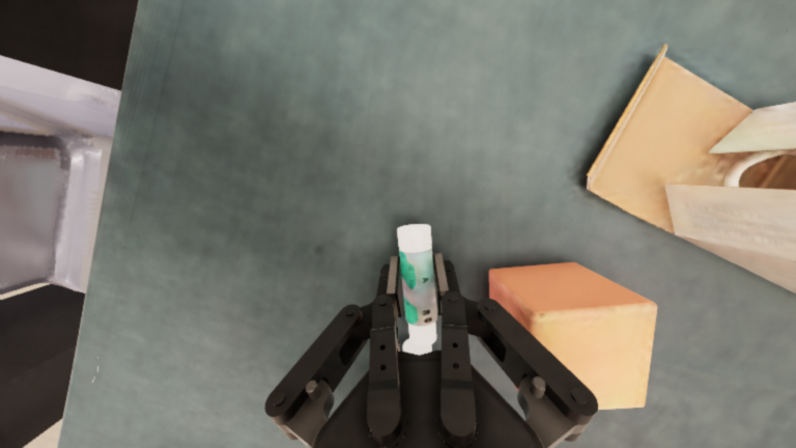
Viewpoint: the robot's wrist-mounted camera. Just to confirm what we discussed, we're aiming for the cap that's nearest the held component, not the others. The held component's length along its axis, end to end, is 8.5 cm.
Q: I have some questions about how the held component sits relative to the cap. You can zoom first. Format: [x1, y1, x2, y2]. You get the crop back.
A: [350, 250, 530, 430]
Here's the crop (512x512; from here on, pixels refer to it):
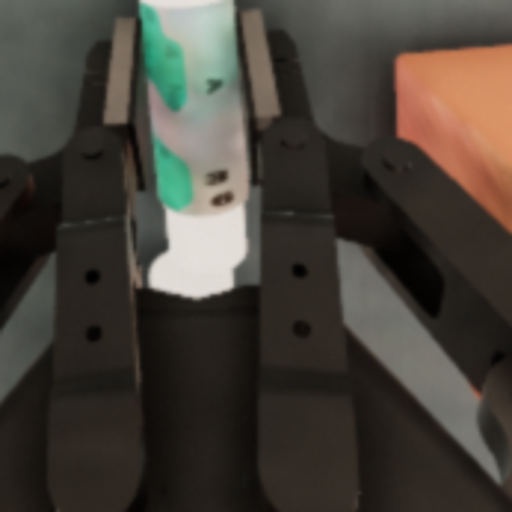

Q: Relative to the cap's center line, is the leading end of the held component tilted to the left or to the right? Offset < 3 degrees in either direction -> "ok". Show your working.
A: Leading end at (208,249)
50 mm back along its center line: (192,70)
If it were straight, that would be at (195,72)
The difference has a component of 2.9 px to the left
At about 4.01 px/mm, that's 2.9 / 4.01 = 0.7 mm
Its back end leans asin(0.7 / 50) = 1° that way, so its leading end points to the right
So: ok

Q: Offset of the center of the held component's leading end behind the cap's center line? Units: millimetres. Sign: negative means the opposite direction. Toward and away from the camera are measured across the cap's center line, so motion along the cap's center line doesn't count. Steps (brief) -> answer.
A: Leading end at (208,249), cap at (190,272)
Gap along the axis ≈ 15.5 mm
Pushed straight in, it lands at (211,300)
Its miss has a component of 28.8 px toward the viewer
Scale that way ≈ 2.54 px/mm
Offset = 28.8 / 2.54 = 11.3 mm
So: -11.3

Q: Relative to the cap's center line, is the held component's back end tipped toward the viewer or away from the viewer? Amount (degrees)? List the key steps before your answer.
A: If it were straight, the held component would be seen about 54° from end-on
It's seen about 56° from end-on
Its back end leans 56 - 54 = 2° away from the viewer, so its leading end points toward the viewer
So: away, 2 degrees

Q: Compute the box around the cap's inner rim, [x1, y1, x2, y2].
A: [154, 249, 226, 298]

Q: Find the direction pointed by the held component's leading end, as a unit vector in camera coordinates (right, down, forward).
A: [0.09, 0.98, 0.17]

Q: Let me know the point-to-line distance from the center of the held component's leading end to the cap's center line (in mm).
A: 12.5 mm
